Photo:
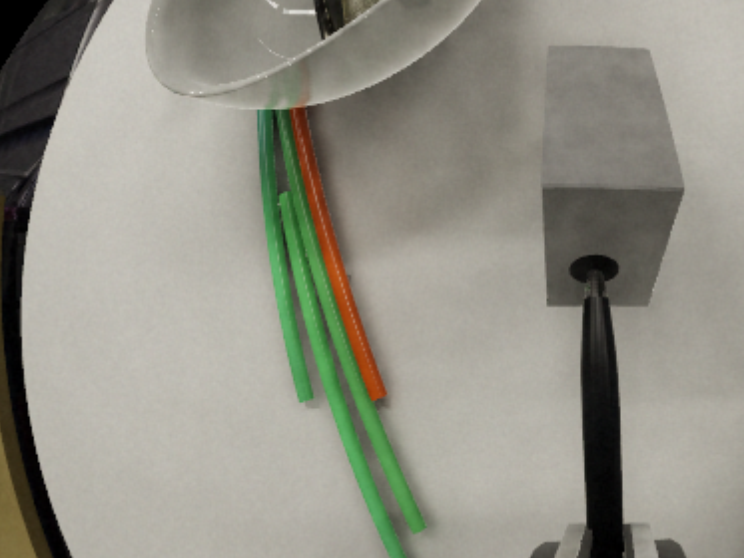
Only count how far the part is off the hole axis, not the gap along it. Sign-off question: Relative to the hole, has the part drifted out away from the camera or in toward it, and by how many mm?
In toward the camera, 4.0 mm
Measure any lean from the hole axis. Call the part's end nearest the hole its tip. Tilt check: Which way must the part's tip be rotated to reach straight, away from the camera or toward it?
The tip must be rotated 21° away from the camera.
